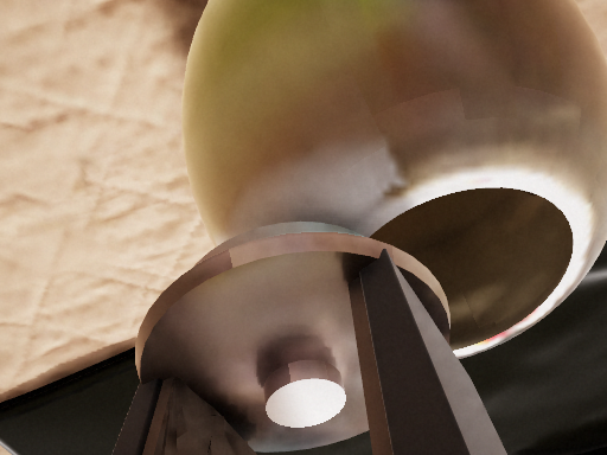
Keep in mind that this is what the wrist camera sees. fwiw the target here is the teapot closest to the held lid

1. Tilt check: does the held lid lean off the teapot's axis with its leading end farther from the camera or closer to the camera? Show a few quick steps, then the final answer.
If it were straight, the held lid would be seen about 51° from end-on
It's seen about 48° from end-on
Its rear end leans 51 - 48 = 3° closer to the camera, so its leading end points farther from the camera
Answer: farther
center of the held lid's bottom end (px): (289, 309)
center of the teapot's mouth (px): (454, 282)
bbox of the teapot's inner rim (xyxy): [336, 187, 573, 355]
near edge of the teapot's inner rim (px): (440, 195)
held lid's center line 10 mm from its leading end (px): (298, 360)
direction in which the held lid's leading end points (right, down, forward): [-0.15, -0.63, 0.76]
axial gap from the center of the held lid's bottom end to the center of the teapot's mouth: 1.1 mm
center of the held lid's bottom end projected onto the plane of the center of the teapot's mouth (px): (288, 304)
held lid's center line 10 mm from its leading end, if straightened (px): (299, 362)
